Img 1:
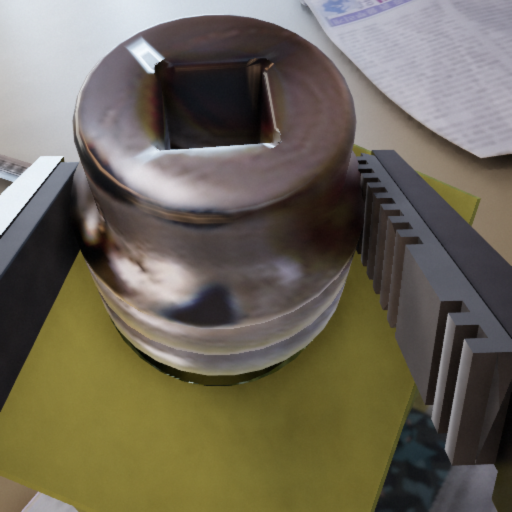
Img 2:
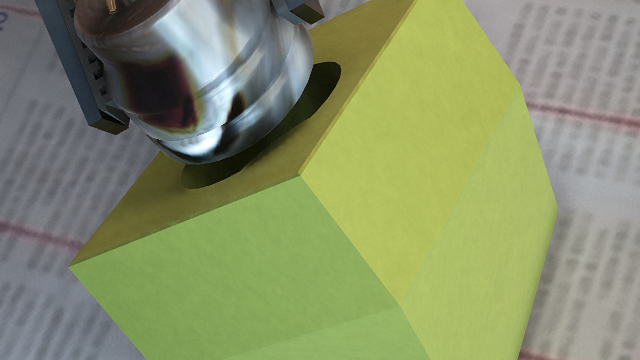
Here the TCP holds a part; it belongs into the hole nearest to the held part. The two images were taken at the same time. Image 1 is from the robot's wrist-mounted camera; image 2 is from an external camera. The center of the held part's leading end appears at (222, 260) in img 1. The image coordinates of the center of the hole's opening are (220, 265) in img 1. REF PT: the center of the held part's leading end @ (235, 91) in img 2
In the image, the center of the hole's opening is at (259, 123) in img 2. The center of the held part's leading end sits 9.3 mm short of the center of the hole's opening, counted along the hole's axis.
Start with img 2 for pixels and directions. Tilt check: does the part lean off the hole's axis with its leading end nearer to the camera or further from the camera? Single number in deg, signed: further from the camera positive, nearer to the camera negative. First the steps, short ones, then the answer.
If it were straight, the part would be seen about 76° from end-on
It's seen about 56° from end-on
Its tail end leans 76 - 56 = 20° nearer to the camera, so its leading end points further from the camera
Answer: 20
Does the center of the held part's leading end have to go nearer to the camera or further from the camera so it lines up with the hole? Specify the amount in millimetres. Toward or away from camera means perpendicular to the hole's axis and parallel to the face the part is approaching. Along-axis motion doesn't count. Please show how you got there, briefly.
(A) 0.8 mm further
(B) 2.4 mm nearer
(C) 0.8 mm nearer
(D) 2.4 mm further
Leading end at (235, 91), hole at (259, 123)
Gap along the axis ≈ 9.3 mm
Pushed straight in, it lands at (259, 122)
Its miss has a component of 0.9 px further from the camera
Scale that way ≈ 1.17 px/mm
Offset = 0.9 / 1.17 = 0.8 mm
Answer: C
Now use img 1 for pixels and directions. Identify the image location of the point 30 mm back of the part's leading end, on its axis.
(217, 145)
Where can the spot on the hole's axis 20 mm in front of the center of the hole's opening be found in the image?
(224, 243)
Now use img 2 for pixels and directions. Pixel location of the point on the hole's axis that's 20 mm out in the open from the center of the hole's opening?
(207, 55)
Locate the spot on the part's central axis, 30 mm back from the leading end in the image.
(159, 3)
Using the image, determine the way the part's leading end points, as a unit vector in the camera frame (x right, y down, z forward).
[0.51, 0.59, 0.62]
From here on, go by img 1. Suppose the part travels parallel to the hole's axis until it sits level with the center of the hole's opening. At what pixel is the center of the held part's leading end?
(220, 269)
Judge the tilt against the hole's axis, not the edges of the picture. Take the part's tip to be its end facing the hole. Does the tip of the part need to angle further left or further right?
Further left
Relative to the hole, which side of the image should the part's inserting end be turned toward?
Left
